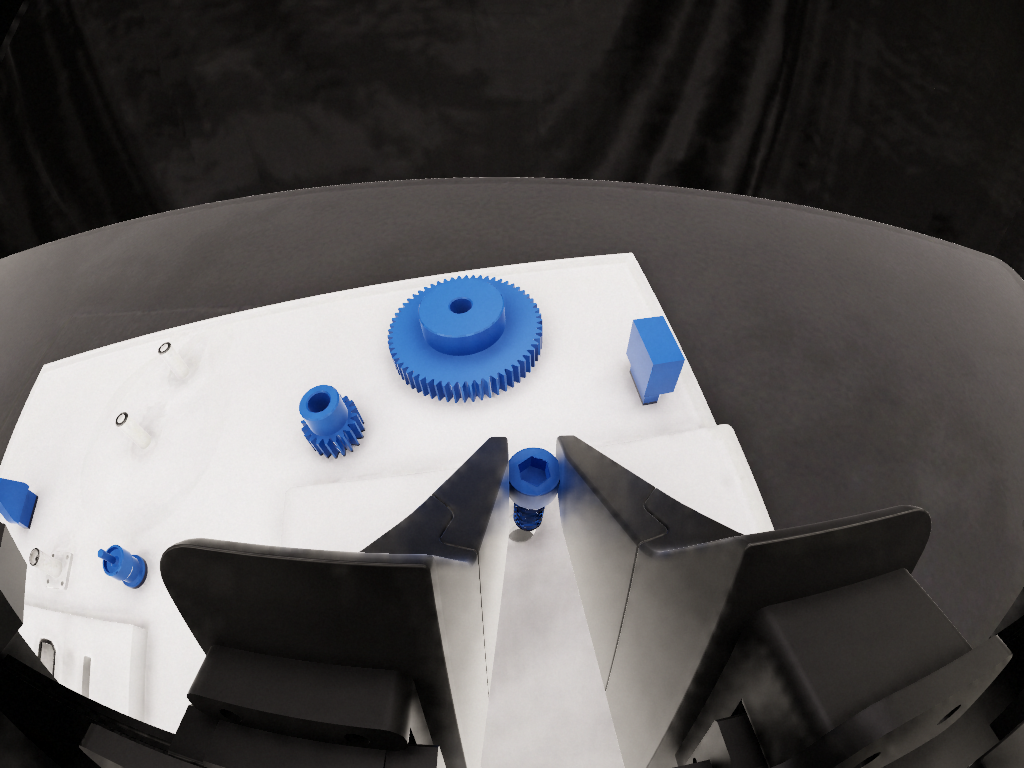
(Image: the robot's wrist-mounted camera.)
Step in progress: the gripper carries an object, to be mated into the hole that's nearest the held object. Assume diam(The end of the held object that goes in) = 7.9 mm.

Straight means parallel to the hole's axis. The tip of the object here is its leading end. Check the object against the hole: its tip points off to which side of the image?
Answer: Left
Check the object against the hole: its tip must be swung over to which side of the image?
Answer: Right
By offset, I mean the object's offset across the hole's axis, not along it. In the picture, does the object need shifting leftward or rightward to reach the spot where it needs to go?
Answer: It needs shifting leftward.
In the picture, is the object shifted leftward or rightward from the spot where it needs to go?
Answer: It's shifted rightward.
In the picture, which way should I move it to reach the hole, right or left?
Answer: left
